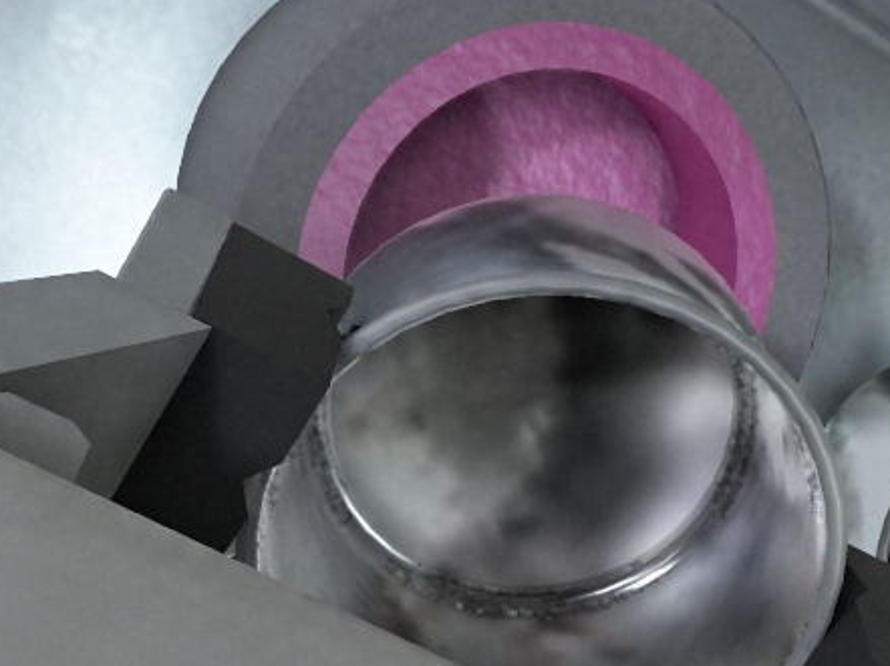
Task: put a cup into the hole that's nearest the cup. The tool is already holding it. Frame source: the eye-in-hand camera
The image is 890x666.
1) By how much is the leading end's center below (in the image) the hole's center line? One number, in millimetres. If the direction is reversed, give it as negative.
3.8
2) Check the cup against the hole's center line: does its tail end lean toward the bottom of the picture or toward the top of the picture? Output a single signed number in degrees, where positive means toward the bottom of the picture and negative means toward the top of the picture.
7
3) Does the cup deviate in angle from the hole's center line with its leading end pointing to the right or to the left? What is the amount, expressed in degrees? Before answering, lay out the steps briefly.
Leading end at x=533, y=407
20 mm back along its center line: x=543, y=531
If it were straight, that would be at x=625, y=493
The difference has a component of 77.5 px to the left
At about 13.08 px/mm, that's 77.5 / 13.08 = 5.9 mm
Its tail end leans asin(5.9 / 20) = 17° that way, so its leading end points to the right
So: Right, 17°
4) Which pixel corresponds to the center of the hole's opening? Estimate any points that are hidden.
x=549, y=276
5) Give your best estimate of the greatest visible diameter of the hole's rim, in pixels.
420 px
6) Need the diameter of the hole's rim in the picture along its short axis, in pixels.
379 px
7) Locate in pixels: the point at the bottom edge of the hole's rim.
x=550, y=474
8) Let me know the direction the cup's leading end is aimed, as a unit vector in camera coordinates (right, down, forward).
[-0.08, -0.32, 0.95]
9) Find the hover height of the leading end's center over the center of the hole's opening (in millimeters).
26.4 mm
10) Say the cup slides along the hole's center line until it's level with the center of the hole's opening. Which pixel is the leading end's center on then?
x=443, y=324
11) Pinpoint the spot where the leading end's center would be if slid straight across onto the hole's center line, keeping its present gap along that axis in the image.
x=655, y=349
